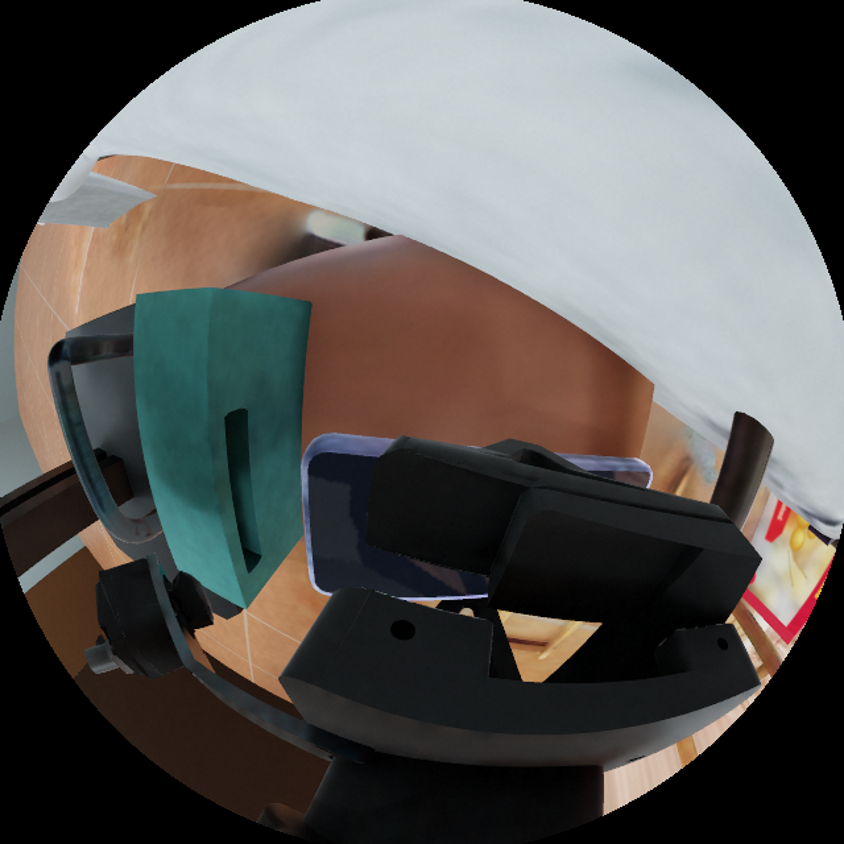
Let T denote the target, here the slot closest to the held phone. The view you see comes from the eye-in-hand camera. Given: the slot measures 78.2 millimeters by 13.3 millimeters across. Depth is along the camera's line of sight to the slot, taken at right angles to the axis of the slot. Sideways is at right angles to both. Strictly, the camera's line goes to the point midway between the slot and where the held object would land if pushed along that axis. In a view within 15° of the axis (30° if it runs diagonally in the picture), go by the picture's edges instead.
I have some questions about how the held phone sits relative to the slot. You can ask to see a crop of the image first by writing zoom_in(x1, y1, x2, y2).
zoom_in(140, 330, 470, 660)
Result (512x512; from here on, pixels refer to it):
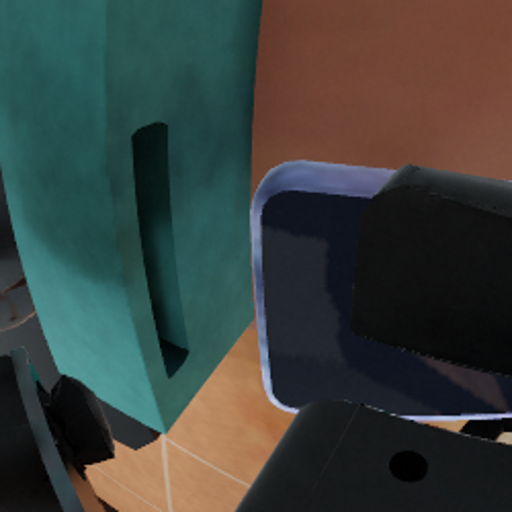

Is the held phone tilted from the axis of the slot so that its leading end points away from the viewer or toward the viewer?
toward

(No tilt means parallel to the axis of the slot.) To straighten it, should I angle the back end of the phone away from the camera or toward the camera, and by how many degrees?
Toward the camera, 10.9 degrees

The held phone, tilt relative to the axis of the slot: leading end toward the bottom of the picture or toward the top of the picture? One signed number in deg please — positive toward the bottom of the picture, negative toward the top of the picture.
11.2

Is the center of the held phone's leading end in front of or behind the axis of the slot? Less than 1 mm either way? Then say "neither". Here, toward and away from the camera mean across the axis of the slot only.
behind

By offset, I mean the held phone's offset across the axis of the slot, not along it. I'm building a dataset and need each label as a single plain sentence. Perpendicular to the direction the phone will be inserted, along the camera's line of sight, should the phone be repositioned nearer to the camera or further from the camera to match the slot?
It should be repositioned nearer to the camera.
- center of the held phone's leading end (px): [258, 303]
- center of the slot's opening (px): [161, 266]
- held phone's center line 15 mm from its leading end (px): [317, 310]
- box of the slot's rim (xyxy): [131, 117, 190, 381]
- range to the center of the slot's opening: 13.1 cm
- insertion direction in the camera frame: [-0.98, -0.20, 0.08]
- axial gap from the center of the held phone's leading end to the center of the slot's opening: 29.2 mm
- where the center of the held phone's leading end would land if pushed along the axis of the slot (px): [166, 269]
